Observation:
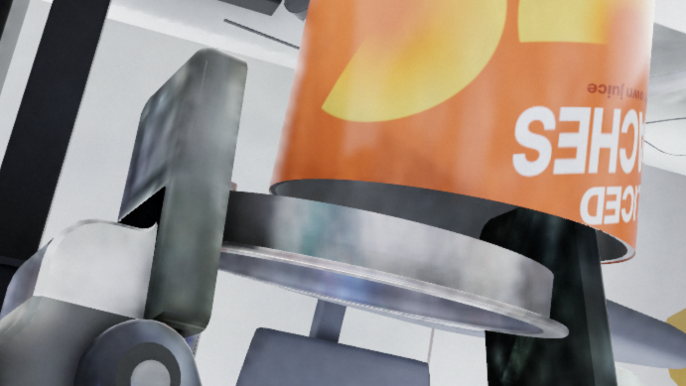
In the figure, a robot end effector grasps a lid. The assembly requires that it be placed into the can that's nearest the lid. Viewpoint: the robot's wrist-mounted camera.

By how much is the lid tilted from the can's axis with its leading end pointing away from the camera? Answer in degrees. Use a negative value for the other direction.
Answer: 1

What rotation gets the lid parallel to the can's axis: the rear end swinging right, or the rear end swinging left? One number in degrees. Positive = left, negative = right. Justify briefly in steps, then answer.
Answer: Leading end at (359, 241)
10 mm back along its center line: (347, 304)
If it were straight, that would be at (347, 304)
The difference has a component of 1.0 px left
At about 6.35 px/mm, that's 1.0 / 6.35 = 0.2 mm
Its rear end leans asin(0.2 / 10) = 1° that way, so its leading end points right
=> -1

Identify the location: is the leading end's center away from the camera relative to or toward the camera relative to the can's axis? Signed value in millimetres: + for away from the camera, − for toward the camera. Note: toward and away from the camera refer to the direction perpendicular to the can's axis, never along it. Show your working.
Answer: Leading end at (359, 241), can at (442, 223)
Gap along the axis ≈ 7.8 mm
Pushed straight in, it lands at (367, 194)
Its miss has a component of 14.7 px toward the camera
Scale that way ≈ 1.01 px/mm
Offset = 14.7 / 1.01 = 14.6 mm
=> -14.6
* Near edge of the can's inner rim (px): (458, 189)
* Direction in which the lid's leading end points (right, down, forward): [0.21, -0.93, 0.29]
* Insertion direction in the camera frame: [0.20, -0.94, 0.28]
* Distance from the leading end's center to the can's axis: 19.7 mm
